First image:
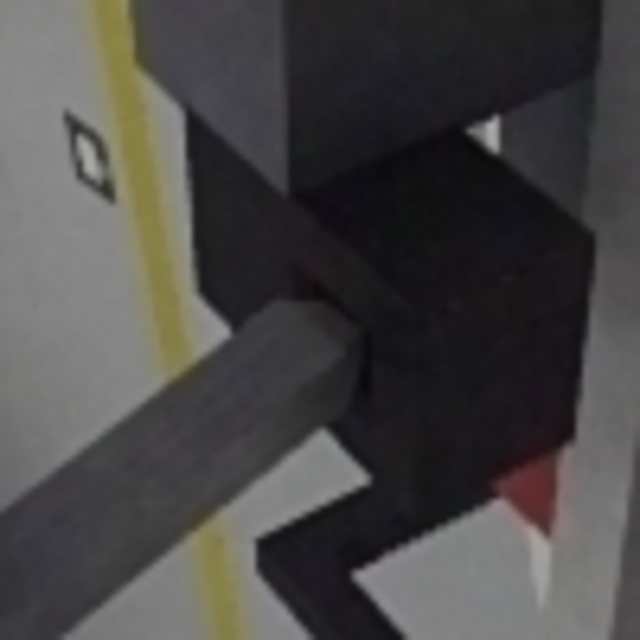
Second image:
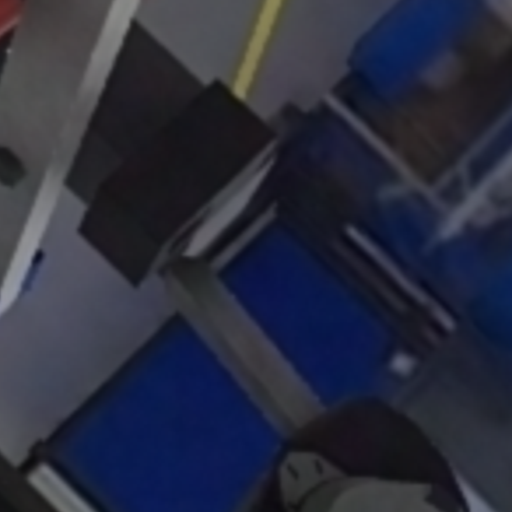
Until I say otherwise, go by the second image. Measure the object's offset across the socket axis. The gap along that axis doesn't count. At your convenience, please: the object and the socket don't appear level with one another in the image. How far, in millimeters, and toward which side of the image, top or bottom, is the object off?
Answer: Toward the bottom, 8.2 mm

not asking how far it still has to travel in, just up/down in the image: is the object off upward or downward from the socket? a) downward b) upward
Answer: a

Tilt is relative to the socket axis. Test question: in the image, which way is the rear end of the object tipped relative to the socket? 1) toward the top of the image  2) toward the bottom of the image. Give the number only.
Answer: 2

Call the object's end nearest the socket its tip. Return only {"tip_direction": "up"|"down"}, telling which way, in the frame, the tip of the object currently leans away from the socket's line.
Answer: {"tip_direction": "up"}

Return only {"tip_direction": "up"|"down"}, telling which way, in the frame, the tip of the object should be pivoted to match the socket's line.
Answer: {"tip_direction": "down"}

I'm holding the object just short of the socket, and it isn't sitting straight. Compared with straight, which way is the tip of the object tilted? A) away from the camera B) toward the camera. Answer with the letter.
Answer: A

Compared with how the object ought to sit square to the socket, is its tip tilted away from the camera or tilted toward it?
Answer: Away from the camera

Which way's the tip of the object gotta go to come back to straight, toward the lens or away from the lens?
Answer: Toward

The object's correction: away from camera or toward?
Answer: Toward the camera.

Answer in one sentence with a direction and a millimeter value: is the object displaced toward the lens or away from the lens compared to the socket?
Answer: It is displaced 4.5 mm away from the lens.
